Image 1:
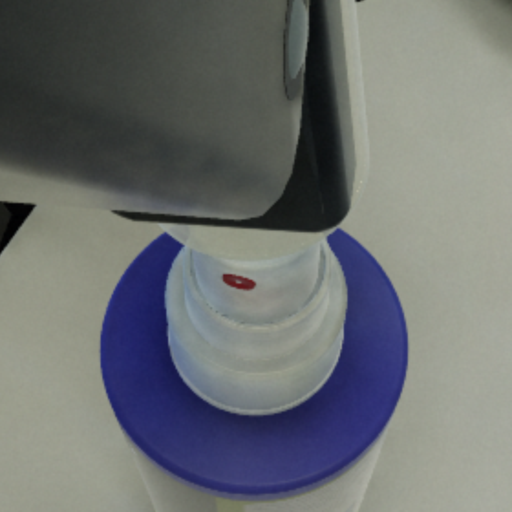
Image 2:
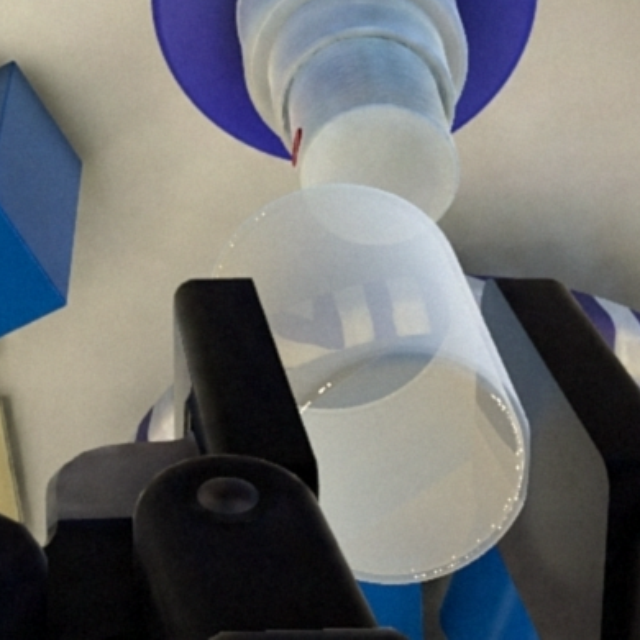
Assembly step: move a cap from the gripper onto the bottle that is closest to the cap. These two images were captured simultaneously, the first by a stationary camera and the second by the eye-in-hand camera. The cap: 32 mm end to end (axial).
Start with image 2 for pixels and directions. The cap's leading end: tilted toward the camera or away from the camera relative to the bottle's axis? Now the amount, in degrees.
Away, 5 degrees
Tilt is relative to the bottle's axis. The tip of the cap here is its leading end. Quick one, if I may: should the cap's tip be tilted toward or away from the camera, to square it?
Toward
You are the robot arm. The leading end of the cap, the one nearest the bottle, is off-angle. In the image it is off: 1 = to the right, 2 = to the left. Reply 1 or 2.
2
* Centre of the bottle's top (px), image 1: (255,206)
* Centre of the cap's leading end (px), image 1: (253,161)
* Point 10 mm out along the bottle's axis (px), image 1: (255,171)
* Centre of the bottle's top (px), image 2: (378,177)
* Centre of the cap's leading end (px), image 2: (334,301)
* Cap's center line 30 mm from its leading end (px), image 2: (398,462)
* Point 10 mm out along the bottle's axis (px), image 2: (386,223)
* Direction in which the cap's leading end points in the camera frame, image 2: [0.01, -0.29, 0.96]
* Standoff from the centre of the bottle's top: 24.7 mm
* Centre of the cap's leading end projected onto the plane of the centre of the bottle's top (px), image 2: (319,181)
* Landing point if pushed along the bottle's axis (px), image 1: (254,252)
